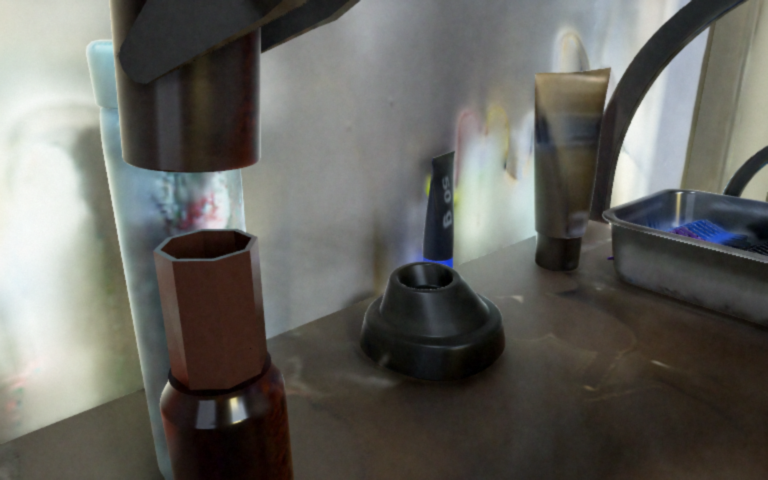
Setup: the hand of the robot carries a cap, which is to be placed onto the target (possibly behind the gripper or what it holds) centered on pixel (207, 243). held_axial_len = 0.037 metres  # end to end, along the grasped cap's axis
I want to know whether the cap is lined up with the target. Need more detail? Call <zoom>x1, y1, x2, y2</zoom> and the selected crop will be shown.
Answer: <zoom>0, 0, 340, 340</zoom>
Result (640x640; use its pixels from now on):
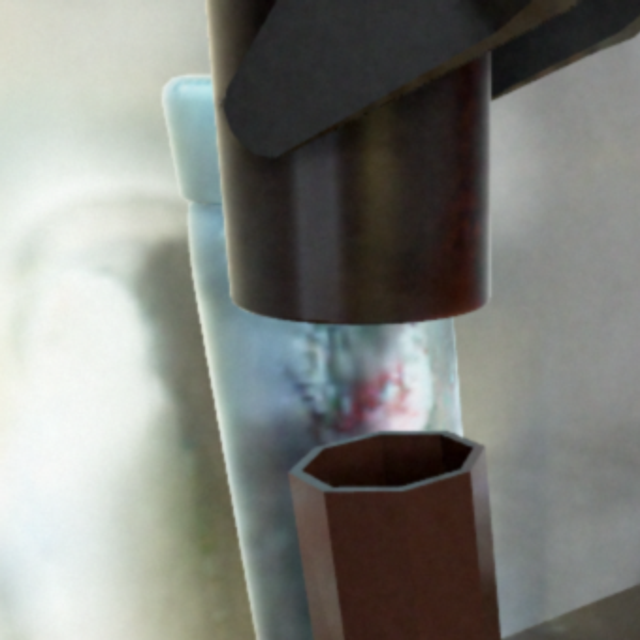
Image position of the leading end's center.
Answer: (366, 297)
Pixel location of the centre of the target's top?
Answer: (389, 458)
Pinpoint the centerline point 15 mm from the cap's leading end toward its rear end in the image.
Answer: (358, 167)
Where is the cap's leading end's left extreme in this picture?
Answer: (231, 298)
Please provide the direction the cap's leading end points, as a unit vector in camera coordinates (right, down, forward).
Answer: [-0.06, 0.94, 0.34]
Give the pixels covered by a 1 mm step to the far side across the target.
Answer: 2.6
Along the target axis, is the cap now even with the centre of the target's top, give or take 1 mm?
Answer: No
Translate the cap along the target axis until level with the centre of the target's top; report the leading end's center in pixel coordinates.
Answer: (385, 465)
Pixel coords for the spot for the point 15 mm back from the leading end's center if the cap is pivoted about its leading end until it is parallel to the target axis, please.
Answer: (350, 167)
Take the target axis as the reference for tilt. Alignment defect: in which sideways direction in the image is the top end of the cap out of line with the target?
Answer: Right
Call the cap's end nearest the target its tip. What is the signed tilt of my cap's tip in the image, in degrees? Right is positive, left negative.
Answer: -3°
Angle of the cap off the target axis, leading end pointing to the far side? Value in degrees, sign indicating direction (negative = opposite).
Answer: 2
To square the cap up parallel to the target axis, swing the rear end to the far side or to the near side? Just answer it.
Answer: Far side
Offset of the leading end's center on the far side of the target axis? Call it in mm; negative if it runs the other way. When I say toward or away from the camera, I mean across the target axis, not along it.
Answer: -2
